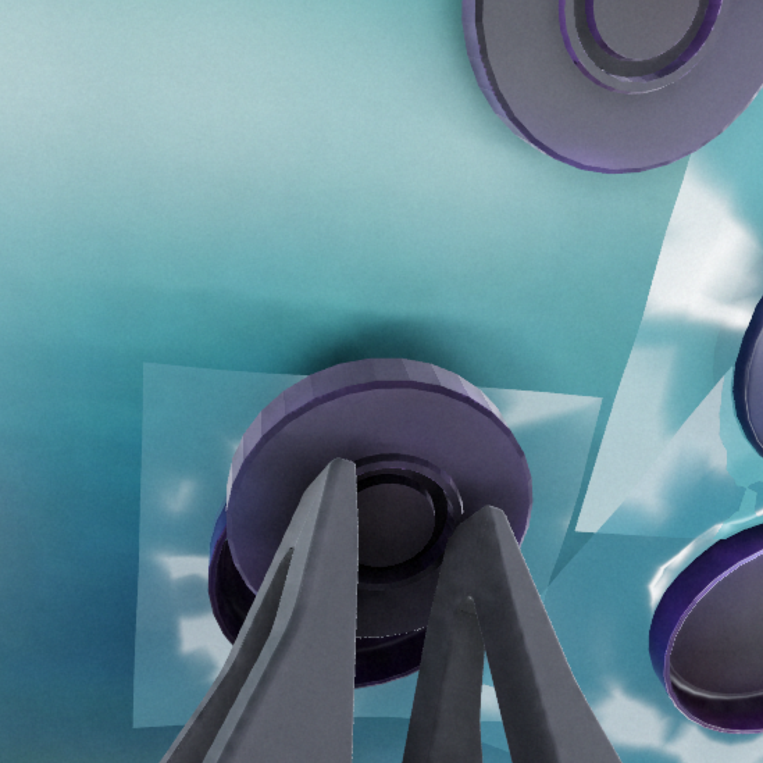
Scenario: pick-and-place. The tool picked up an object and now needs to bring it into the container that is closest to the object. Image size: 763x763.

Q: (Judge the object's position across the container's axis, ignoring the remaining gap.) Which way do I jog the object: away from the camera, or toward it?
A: away
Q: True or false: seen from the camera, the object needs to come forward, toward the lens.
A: False
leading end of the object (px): (374, 486)
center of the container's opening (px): (357, 581)
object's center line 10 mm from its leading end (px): (382, 516)
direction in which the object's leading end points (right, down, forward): [-0.16, -0.46, 0.88]
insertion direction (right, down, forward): [-0.15, -0.44, 0.88]
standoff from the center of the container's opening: 6.7 mm
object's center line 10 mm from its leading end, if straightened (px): (382, 515)
